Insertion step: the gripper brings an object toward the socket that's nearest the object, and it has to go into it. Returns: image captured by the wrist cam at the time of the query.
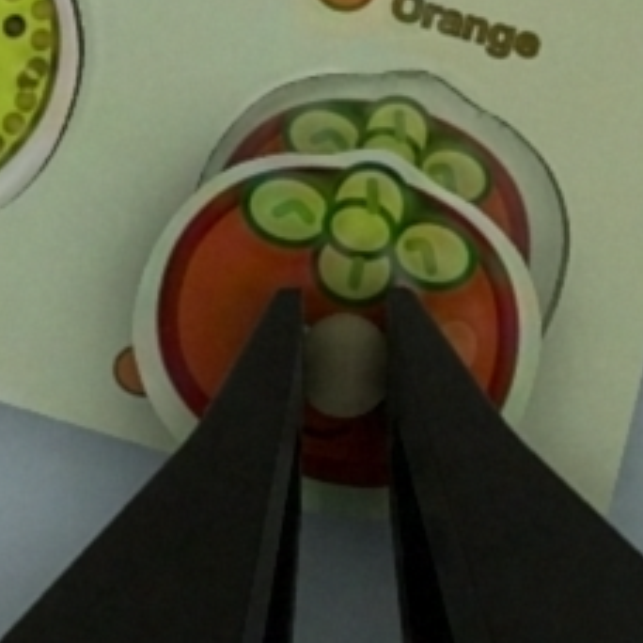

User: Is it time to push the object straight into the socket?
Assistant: No. Shift the object 6.2 mm to the right and 10.2 mm toward the top of the picture. Then slide it straight in.
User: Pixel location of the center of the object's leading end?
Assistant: (336, 321)
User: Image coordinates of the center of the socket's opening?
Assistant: (378, 239)
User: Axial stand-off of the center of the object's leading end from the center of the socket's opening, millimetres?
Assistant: Unclear when looking along the axis: probably 0 to 13 mm. A side view would settle it.
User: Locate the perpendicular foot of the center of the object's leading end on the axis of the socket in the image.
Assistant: (381, 244)
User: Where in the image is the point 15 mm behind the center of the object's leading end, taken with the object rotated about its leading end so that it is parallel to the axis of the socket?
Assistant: (338, 347)
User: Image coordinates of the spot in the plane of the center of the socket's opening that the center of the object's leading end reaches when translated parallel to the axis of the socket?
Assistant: (335, 312)
